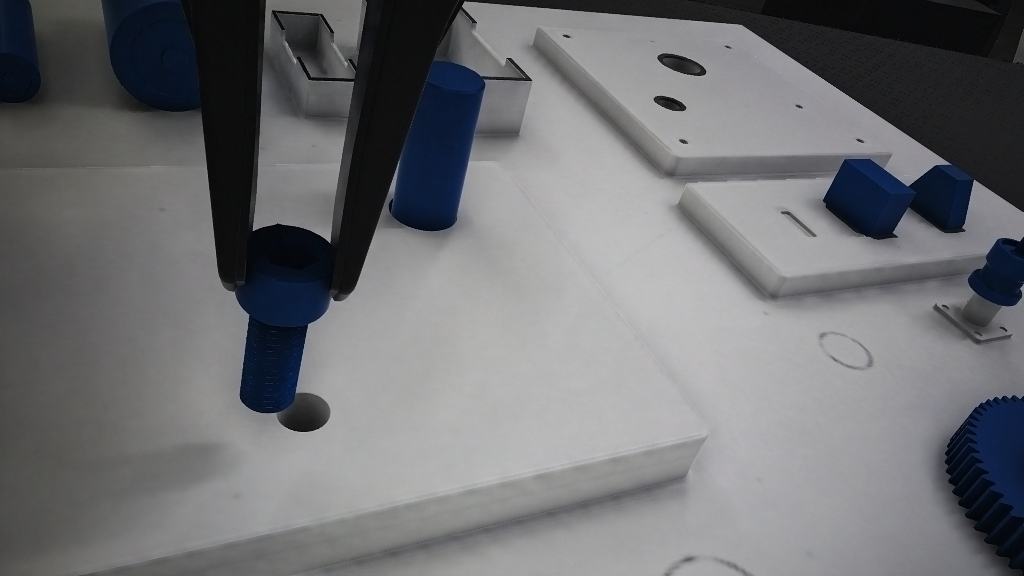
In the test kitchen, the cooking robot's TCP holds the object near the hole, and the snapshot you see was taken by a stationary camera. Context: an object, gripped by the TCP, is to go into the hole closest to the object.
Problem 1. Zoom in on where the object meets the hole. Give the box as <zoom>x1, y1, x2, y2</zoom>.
<zoom>90, 196, 470, 576</zoom>
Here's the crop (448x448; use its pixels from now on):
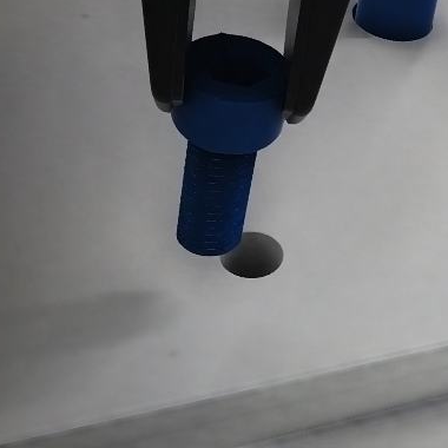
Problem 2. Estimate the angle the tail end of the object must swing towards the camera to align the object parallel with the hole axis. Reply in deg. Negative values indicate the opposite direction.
-1
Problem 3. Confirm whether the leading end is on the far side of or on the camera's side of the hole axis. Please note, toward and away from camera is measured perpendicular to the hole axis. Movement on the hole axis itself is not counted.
camera's side
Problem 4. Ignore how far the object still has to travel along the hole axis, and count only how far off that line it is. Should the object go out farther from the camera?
Yes
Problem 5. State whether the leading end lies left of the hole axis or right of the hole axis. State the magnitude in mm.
5.9 mm left
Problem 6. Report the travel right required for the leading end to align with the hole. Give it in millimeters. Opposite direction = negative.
5.9
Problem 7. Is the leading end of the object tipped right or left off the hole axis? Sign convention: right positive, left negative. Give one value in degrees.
-4
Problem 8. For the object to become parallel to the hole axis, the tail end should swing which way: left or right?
left
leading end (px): (209, 235)
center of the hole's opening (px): (251, 253)
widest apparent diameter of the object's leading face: 65 px
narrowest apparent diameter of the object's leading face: 46 px
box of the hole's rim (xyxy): [219, 231, 283, 277]
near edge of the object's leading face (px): (206, 259)
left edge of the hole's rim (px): (219, 252)
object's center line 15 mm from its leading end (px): (223, 150)
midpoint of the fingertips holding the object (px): (237, 111)
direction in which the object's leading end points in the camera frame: [-0.30, 0.76, 0.58]
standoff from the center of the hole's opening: 12.2 mm
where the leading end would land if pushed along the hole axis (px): (204, 297)
